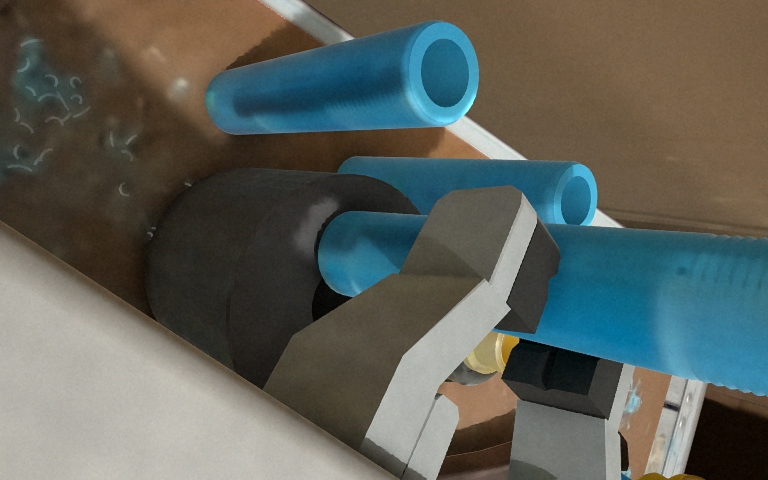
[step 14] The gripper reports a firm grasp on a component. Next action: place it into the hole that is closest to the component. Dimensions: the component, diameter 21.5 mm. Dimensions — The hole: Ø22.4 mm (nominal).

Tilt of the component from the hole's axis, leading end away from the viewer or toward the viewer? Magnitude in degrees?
1.5 degrees toward
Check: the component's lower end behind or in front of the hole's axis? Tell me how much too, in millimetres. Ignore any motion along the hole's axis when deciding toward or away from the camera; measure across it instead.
5.7 mm in front
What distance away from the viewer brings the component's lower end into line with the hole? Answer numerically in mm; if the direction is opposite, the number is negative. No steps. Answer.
5.7
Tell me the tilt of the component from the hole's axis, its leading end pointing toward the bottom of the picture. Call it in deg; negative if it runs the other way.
3.2
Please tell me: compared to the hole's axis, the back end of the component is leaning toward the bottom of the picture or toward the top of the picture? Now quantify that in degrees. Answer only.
3.2 degrees up
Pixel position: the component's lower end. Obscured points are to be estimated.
[351, 253]
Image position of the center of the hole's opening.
[348, 303]
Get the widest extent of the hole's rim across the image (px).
86
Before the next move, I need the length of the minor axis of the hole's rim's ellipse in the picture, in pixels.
67
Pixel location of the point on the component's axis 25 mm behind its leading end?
[420, 263]
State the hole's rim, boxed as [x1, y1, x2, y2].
[311, 260, 381, 344]
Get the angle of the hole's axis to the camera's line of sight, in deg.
37.6
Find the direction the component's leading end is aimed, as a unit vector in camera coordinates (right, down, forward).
[-0.65, -0.08, 0.75]
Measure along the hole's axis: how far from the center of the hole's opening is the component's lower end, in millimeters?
2.8 mm
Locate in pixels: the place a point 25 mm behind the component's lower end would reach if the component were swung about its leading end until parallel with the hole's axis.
[417, 268]
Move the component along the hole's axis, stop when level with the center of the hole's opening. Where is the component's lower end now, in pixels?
[345, 251]
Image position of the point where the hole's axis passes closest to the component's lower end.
[354, 305]
